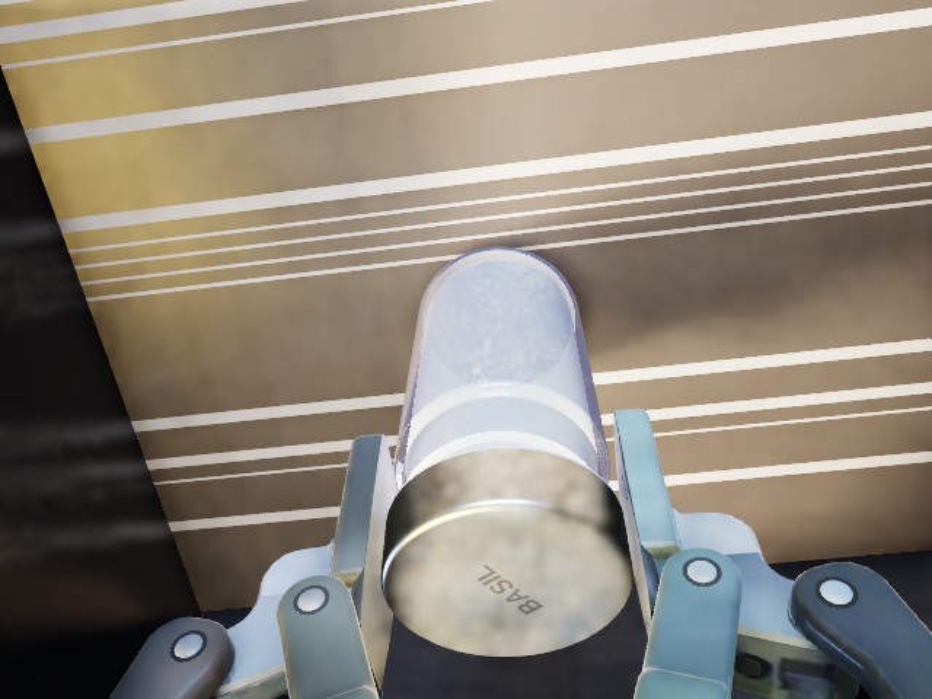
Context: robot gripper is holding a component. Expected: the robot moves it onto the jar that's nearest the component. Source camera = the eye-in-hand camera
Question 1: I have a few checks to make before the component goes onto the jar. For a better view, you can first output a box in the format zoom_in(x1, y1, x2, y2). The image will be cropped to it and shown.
zoom_in(290, 299, 690, 699)
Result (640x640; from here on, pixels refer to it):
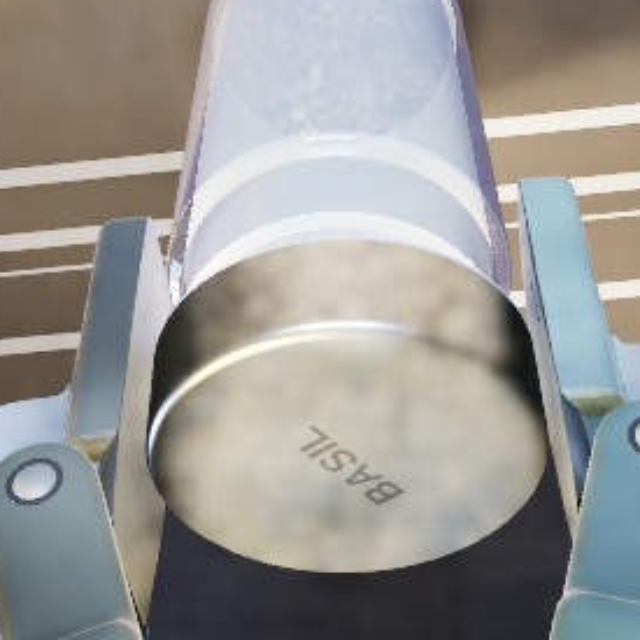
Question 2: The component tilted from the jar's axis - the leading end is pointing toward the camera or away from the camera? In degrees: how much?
toward, 11 deg
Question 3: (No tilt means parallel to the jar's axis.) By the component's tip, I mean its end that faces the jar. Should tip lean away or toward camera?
away
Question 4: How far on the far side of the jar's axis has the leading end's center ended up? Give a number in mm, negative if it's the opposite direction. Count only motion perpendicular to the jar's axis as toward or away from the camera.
1.8
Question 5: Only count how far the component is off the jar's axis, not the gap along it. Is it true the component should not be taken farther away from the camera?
Yes
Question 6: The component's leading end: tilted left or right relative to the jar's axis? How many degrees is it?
left, 1 deg
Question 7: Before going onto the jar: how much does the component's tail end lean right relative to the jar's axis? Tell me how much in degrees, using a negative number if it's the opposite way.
1
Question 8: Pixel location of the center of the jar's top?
(338, 290)
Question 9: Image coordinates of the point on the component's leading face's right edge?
(533, 363)
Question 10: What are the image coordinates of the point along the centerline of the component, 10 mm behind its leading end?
(345, 437)
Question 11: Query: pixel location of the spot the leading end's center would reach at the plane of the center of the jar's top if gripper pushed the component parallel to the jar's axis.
(341, 302)
